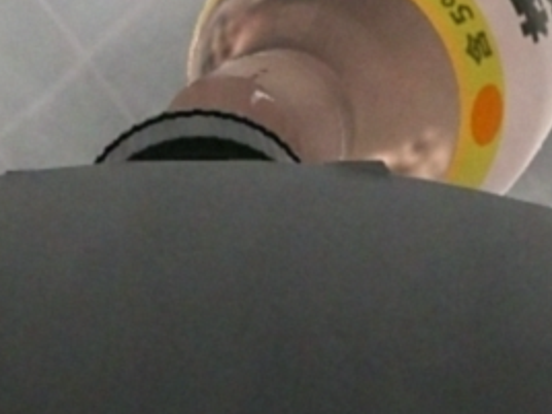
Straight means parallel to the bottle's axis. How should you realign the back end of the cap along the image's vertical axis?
Tilt it down
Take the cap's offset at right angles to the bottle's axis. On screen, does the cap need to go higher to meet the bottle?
No
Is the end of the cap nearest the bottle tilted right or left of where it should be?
left
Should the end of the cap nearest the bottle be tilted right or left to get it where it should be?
right
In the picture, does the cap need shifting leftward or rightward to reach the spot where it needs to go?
It needs shifting leftward.
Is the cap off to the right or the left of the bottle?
It's off to the right.
